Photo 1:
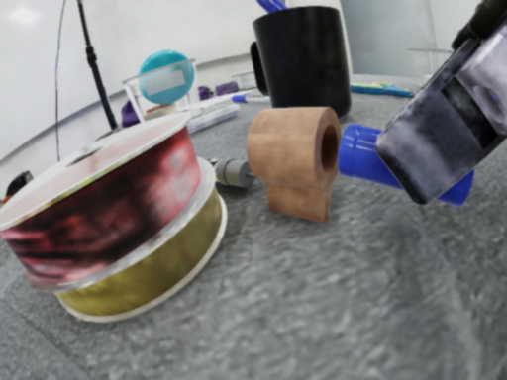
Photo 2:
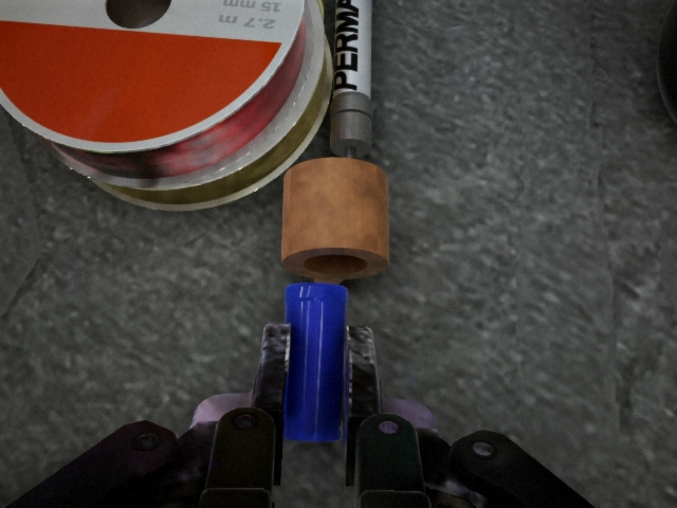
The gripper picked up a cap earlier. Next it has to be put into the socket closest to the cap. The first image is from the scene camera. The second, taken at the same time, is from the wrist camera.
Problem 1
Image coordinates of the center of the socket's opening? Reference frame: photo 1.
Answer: (330, 149)

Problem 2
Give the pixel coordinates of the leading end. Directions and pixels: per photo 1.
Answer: (345, 148)

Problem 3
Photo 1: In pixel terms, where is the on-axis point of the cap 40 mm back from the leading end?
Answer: (464, 180)

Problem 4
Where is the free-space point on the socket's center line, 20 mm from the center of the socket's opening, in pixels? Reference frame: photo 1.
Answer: (385, 154)

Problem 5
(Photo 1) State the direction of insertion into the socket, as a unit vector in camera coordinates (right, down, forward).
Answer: [-0.79, -0.15, 0.59]

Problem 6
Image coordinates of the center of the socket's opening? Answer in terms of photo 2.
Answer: (335, 264)

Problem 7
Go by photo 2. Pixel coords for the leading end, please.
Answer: (316, 286)

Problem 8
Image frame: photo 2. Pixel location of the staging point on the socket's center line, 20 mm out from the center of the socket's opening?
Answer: (334, 335)

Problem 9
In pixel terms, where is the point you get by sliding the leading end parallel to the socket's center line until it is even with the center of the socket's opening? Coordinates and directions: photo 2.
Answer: (316, 262)

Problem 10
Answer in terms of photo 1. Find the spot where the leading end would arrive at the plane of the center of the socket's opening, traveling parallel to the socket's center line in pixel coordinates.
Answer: (324, 147)

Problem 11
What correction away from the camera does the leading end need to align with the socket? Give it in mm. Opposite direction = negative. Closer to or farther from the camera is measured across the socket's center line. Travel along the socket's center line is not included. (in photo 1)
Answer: 5.6

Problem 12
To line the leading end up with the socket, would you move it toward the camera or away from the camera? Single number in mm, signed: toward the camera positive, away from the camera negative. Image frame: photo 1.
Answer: -5.6

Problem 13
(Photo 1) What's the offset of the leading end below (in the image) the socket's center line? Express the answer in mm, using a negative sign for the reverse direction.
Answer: -0.6

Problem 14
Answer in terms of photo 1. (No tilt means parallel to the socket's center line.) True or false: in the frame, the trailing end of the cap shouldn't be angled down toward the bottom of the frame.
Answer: True

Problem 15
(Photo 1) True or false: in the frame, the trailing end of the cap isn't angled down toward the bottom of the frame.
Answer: False

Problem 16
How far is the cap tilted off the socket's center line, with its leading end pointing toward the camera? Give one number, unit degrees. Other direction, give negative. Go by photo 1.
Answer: 1

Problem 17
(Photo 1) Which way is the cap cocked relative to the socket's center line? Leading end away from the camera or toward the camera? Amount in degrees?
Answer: toward, 1°
